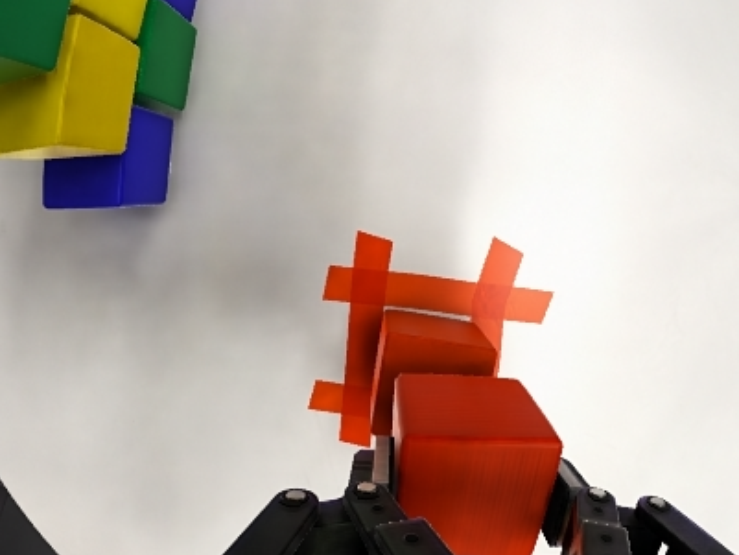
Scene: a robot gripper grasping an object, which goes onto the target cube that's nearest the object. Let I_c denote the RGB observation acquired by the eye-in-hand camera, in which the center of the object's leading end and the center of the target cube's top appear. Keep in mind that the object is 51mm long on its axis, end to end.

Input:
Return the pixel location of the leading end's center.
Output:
(453,432)

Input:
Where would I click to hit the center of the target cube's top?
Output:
(433,395)

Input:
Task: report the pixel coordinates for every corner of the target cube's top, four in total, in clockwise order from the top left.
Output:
(386,332), (500,350), (473,451), (369,437)

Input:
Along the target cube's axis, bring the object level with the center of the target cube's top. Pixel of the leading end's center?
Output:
(447,411)

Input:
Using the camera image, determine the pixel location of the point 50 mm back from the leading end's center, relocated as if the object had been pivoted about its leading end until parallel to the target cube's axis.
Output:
(474,507)

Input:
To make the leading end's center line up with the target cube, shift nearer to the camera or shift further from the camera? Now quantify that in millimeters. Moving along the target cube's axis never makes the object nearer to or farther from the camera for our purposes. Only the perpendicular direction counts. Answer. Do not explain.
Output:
nearer, 9.4 mm

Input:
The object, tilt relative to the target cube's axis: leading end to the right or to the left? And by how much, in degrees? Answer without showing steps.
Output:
0 degrees

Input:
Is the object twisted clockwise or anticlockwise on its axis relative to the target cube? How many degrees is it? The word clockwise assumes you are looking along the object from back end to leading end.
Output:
anticlockwise, 7 degrees

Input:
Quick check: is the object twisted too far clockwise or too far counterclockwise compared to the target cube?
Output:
counterclockwise

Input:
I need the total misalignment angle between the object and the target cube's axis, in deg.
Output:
1 degree
